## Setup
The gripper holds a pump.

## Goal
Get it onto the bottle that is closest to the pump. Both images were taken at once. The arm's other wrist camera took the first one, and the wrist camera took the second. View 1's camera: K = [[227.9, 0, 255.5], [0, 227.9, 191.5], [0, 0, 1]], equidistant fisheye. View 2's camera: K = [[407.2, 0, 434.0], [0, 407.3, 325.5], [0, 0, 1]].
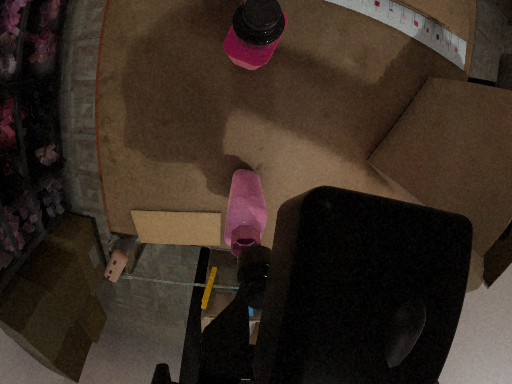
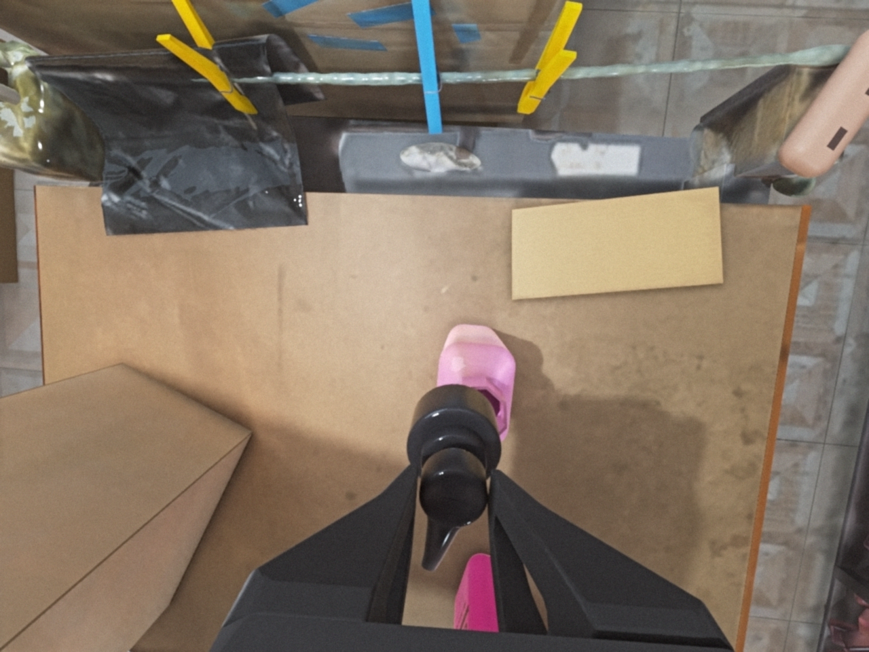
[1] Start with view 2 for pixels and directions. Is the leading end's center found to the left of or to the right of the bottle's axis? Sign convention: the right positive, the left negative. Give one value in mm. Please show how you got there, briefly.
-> Leading end at (453, 423), bottle at (476, 416)
Gap along the axis ≈ 13.8 mm
Pushed straight on, it lands at (454, 412)
Its miss has a component of 21.5 px to the left
Scale that way ≈ 2.22 px/mm
Offset = 21.5 / 2.22 = 9.7 mm
Final answer: -9.7

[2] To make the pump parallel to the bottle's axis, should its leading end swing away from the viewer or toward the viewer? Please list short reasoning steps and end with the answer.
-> Leading end at (453, 423)
30 mm back along its center line: (453, 464)
If it were straight, that would be at (452, 453)
The difference has a component of 10.7 px away from the viewer
At about 2.77 px/mm, that's 10.7 / 2.77 = 3.9 mm
Its rear end leans asin(3.9 / 30) = 7° that way, so its leading end points toward the viewer
Final answer: Away

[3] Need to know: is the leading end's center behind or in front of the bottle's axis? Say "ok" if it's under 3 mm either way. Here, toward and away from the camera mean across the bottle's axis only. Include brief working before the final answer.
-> View 2: leading end at (453, 423), bottle at (476, 416)
View 1: leading end at (256, 261), bottle at (245, 249)
Let g be the gap along the axis, d the offset away from view 2's camera, and s the offset to the right in view 2
s ≈ -9.7 mm
In view 2 it looks 1.9 mm out along the axis: 0.33 g + 0.94 d + 0.07 s = 1.9
In view 1 it looks 11.4 mm out along the axis: 0.67 g - 0.74 d - 0.06 s = 11.4
Solving: g = 13.8 mm, d = -2.1 mm
Final answer: ok

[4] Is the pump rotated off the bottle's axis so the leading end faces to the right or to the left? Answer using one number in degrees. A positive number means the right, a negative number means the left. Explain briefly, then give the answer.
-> Leading end at (453, 423)
30 mm back along its center line: (453, 464)
If it were straight, that would be at (452, 453)
The difference has a component of 0.8 px to the right
At about 2.89 px/mm, that's 0.8 / 2.89 = 0.3 mm
Its rear end leans asin(0.3 / 30) = 1° that way, so its leading end points to the left
Final answer: -1
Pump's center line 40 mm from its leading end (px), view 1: (259, 292)
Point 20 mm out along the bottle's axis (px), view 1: (246, 264)
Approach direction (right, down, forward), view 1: [-0.05, -0.46, 0.88]
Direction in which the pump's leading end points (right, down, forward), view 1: [-0.06, -0.35, 0.94]
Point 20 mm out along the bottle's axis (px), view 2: (478, 433)
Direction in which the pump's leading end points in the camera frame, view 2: [0.05, -0.24, 0.97]
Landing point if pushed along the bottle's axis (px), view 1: (255, 251)
